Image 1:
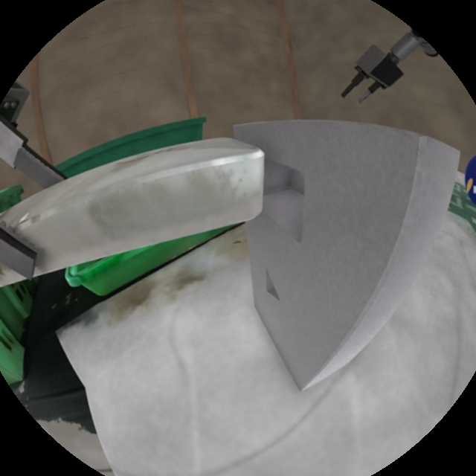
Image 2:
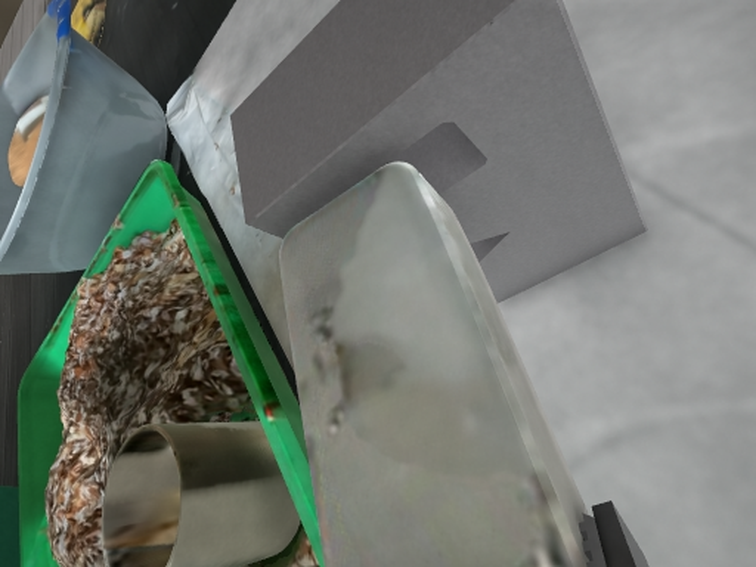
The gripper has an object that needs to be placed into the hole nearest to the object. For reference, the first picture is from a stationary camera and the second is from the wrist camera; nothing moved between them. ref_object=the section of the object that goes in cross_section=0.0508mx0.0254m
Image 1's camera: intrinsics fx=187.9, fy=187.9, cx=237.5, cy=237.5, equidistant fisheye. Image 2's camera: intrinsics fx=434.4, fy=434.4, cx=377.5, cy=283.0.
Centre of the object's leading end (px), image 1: (245, 168)
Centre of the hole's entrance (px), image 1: (267, 188)
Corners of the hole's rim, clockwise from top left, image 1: (243, 152), (304, 171), (301, 245), (248, 197)
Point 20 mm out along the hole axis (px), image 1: (222, 198)
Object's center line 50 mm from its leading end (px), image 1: (135, 189)
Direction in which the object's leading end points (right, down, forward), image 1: [0.93, -0.23, 0.27]
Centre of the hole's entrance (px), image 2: (399, 191)
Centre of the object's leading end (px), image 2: (359, 214)
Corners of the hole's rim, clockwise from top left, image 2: (311, 220), (449, 116), (489, 161), (363, 244)
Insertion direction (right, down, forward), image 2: [-0.25, -0.86, 0.44]
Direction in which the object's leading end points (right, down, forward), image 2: [-0.23, -0.83, 0.51]
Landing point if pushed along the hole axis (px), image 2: (356, 203)
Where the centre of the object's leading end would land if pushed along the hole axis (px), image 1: (255, 167)

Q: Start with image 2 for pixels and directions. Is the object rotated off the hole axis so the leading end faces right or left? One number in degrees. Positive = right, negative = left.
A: 0

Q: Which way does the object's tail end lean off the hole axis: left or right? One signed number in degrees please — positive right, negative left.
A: 0

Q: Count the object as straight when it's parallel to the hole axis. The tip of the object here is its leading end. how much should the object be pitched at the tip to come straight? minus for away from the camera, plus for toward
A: +5°

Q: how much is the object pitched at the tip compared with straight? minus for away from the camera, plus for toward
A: -5°

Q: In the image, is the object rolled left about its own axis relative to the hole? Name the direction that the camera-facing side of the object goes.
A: No

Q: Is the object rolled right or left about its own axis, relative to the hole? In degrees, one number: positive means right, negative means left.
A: +6
